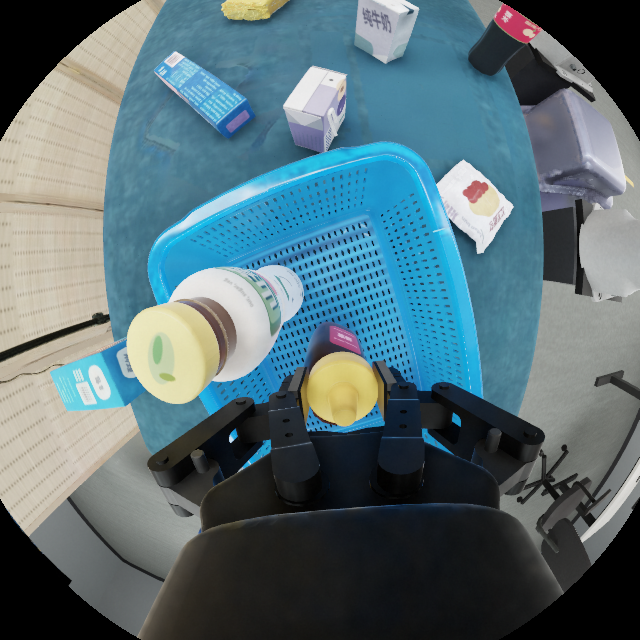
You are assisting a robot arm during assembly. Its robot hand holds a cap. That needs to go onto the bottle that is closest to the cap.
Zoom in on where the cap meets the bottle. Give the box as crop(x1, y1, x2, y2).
crop(220, 260, 410, 450)
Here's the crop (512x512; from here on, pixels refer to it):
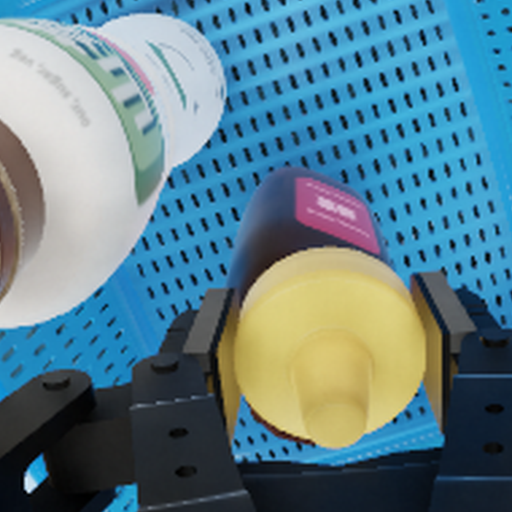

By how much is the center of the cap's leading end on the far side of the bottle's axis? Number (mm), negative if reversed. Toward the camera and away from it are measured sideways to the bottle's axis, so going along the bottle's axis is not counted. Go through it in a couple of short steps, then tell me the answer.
Leading end at (328, 330), bottle at (313, 389)
Gap along the axis ≈ 7.3 mm
Pushed straight on, it lands at (327, 317)
Its miss has a component of 71.7 px to the near side
Scale that way ≈ 3.54 px/mm
Offset = 71.7 / 3.54 = 20.3 mm
Final answer: -20.3

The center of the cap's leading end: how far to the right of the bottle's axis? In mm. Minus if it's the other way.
4.3

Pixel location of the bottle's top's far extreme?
(316, 445)

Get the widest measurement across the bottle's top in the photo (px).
139 px

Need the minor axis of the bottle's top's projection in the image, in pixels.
115 px

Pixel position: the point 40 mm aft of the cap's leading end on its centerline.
(336, 427)

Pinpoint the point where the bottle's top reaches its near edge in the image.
(309, 327)

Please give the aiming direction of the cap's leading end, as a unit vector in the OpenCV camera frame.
[0.04, -0.20, 0.98]

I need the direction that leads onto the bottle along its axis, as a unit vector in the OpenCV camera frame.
[0.04, -0.22, 0.98]

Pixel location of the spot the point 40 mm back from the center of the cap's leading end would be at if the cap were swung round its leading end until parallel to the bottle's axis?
(336, 430)

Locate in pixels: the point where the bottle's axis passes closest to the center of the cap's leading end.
(314, 405)
